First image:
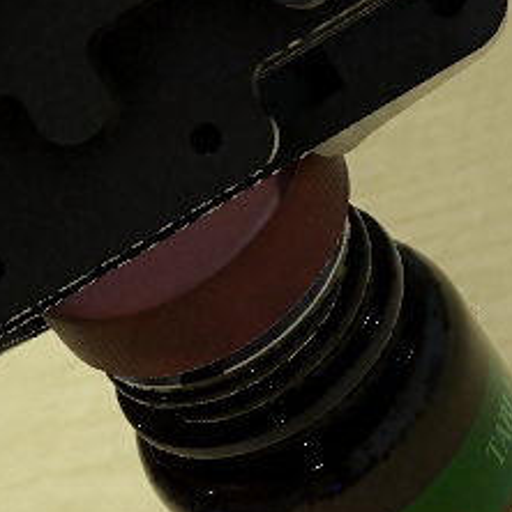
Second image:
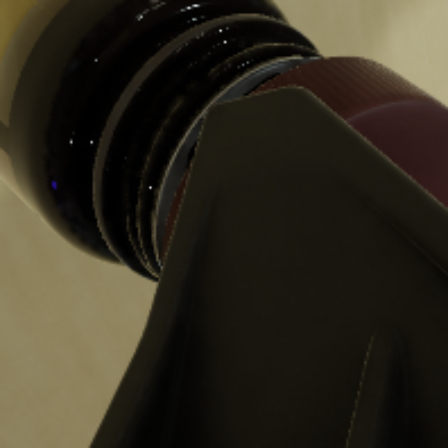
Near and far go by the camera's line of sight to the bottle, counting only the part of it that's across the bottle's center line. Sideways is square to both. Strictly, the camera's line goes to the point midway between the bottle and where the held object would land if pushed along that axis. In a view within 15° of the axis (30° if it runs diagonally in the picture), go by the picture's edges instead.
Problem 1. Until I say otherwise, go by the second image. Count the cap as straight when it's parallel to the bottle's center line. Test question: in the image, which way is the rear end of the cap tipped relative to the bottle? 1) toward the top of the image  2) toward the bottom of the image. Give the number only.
2
